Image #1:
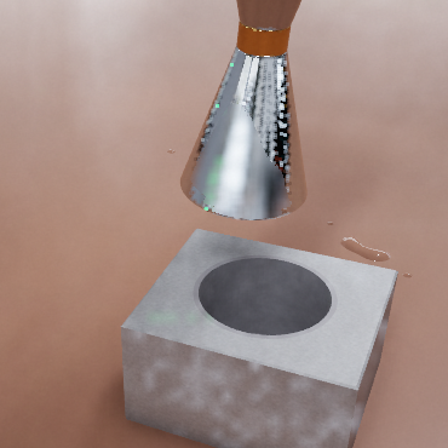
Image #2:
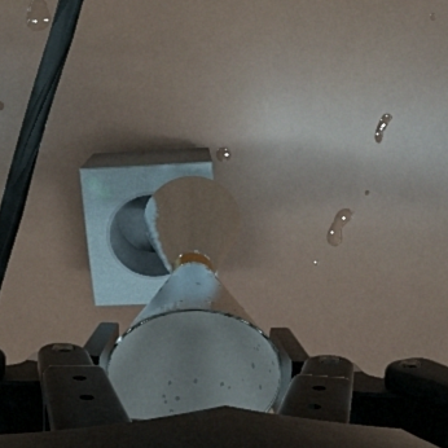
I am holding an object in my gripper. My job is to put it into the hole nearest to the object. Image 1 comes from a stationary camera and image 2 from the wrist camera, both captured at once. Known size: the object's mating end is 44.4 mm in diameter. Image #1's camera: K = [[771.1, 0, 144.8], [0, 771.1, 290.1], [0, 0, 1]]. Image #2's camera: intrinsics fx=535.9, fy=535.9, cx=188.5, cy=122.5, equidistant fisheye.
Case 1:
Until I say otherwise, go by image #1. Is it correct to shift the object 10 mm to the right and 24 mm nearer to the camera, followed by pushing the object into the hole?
No. Swing the object's tail end 4° to the left and 2° further from the camera, pivoting on its leading end. Then make that move, and push it straight in.
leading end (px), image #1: [243, 186]
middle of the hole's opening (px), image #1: [264, 294]
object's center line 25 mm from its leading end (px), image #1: [252, 120]
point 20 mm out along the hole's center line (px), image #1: [268, 244]
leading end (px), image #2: [192, 221]
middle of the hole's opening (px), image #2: [153, 236]
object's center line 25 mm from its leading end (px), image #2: [192, 244]
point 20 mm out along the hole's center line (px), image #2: [150, 250]
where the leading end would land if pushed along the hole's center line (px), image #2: [191, 204]
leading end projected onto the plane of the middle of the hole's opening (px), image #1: [239, 253]
